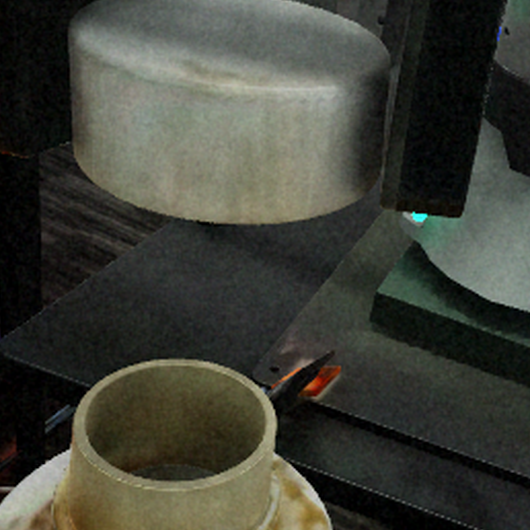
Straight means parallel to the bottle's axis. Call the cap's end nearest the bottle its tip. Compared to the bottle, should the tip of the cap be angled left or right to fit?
Left.
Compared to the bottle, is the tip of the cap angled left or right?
Right.
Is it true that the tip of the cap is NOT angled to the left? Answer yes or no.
yes
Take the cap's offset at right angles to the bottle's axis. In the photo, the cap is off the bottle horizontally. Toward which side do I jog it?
The left side
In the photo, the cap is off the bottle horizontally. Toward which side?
The right side
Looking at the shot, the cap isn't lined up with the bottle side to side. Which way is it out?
Right
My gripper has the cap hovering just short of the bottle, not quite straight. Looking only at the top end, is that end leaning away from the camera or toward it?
Toward the camera.
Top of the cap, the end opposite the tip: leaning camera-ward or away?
Camera-ward
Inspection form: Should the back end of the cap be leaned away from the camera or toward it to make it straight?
The back end should be leaned 3° away from the camera.
